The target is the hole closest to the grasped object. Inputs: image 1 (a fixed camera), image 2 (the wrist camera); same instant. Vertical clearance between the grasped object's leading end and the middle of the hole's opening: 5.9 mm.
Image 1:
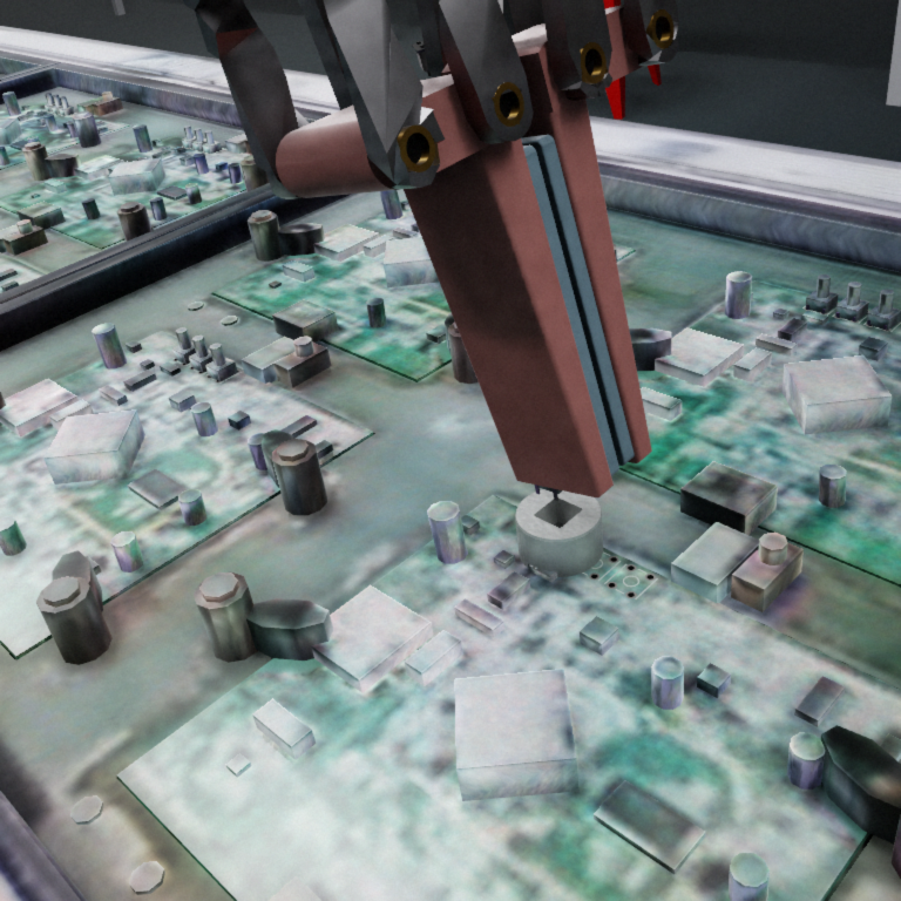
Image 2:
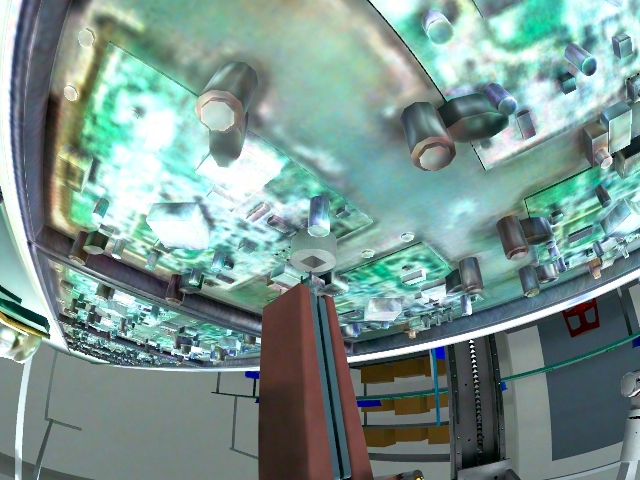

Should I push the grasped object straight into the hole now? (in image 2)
Not yet. Swing the grasped object's rear end 5° to the far side, pivoting on its leading end. Then slide it straight in.
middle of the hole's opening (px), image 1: (558, 512)
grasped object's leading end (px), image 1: (557, 488)
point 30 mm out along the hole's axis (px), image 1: (548, 382)
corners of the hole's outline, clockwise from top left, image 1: (532, 515), (556, 496), (583, 509), (560, 528)
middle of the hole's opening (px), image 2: (313, 262)
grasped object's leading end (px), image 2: (312, 277)
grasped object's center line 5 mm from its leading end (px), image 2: (312, 289)
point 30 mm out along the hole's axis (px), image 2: (310, 344)
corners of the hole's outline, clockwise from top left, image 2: (299, 261), (312, 255), (327, 262), (313, 268)
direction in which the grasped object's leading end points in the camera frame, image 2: [-0.02, -0.80, 0.61]
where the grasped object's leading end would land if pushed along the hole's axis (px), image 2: (313, 262)
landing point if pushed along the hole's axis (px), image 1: (558, 512)

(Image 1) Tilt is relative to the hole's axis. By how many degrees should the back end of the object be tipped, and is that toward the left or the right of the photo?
5°, toward the right.

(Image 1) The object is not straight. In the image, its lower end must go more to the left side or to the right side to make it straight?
left
